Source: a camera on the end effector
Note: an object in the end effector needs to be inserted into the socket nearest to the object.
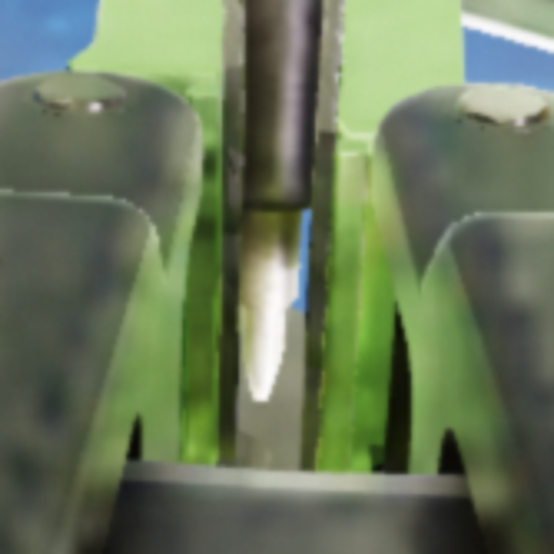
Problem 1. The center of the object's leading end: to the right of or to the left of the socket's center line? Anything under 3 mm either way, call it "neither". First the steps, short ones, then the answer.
Leading end at (260, 398), socket at (204, 454)
Gap along the axis ≈ 5.0 mm
Pushed straight in, it lands at (256, 462)
Its miss has a component of 53.1 px right
Scale that way ≈ 14.17 px/mm
Offset = 53.1 / 14.17 = 3.7 mm
Answer: right
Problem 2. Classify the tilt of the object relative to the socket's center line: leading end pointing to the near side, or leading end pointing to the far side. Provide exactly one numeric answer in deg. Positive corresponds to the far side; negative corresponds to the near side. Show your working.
If it were straight, the object would be seen about 65° from end-on
It's seen about 72° from end-on
Its back end leans 72 - 65 = 7° to the far side, so its leading end points to the near side
Answer: -7
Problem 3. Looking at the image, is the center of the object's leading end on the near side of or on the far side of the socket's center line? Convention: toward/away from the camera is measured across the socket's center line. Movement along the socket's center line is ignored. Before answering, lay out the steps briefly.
Leading end at (260, 398), socket at (204, 454)
Gap along the axis ≈ 5.0 mm
Pushed straight in, it lands at (256, 462)
Its miss has a component of 5.0 px to the near side
Scale that way ≈ 6.44 px/mm
Offset = 5.0 / 6.44 = 0.8 mm
Answer: near side
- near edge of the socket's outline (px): (201, 485)
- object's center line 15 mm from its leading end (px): (271, 187)
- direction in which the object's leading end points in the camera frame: [-0.04, 0.97, 0.22]
